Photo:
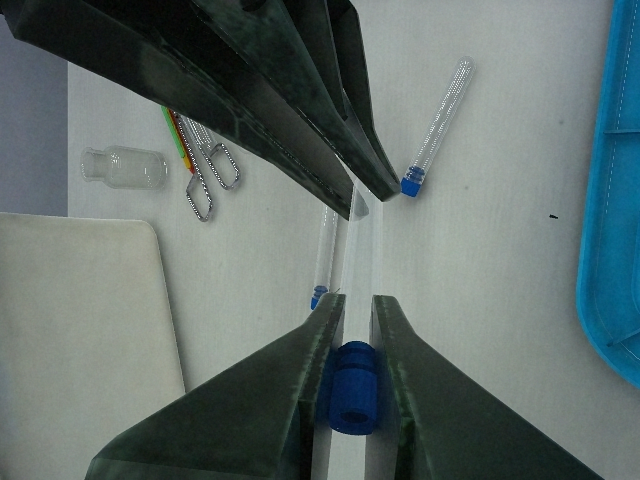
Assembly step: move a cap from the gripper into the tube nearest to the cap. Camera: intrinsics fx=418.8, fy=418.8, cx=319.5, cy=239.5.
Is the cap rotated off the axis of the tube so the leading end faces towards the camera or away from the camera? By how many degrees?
5° towards
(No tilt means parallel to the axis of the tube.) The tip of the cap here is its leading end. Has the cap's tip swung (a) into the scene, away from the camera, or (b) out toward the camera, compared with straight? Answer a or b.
b
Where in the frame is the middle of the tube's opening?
[359, 321]
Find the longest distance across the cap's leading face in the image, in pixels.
42
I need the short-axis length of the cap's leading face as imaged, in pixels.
24
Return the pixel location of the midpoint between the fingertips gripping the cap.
[357, 345]
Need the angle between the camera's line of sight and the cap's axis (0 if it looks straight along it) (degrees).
55
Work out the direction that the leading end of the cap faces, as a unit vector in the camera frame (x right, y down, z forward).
[0.11, -0.65, 0.75]
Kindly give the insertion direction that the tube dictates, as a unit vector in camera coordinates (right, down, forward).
[0.13, -0.58, 0.80]
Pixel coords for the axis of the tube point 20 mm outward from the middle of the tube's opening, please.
[354, 387]
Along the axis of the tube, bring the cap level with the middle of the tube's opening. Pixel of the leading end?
[359, 320]
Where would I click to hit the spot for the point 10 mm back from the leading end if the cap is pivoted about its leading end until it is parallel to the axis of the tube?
[355, 386]
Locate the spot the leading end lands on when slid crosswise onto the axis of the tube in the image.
[356, 351]
